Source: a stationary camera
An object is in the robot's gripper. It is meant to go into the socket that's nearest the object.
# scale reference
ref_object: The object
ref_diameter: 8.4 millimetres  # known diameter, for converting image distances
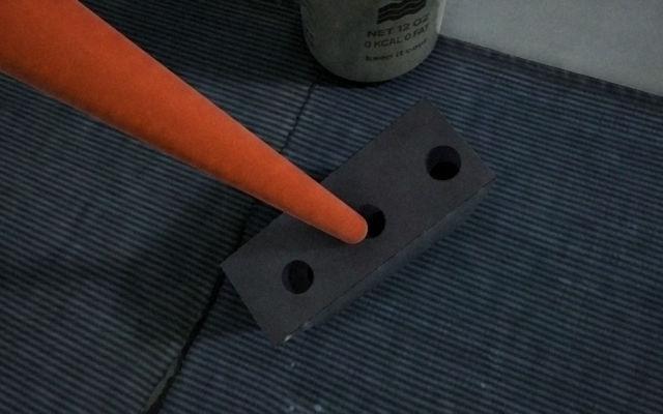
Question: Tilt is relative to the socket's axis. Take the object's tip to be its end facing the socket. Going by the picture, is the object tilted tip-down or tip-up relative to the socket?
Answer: tip-down
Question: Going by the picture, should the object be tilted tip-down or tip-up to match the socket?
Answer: tip-up
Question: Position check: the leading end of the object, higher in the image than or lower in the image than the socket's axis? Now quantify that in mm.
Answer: Lower, 2.2 mm
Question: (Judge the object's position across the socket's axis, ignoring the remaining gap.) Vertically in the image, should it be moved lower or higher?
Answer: Higher
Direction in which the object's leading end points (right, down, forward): [0.31, 0.21, 0.93]
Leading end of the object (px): (353,229)
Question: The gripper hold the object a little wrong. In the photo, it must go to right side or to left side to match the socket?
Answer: Right side
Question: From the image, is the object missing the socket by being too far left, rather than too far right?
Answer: Yes
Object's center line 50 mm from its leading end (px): (278,182)
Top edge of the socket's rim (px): (367,204)
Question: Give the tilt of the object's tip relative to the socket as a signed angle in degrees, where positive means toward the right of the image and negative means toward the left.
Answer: +3.5°
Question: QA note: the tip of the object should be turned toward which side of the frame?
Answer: Left
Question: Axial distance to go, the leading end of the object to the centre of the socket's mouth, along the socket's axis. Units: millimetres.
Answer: Unclear from nearly end-on: roughly 0 to 7 mm. A look from the side would settle it.
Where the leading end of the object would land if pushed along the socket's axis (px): (355,229)
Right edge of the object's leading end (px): (368,228)
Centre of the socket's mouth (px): (367,221)
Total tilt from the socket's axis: 8.1 deg
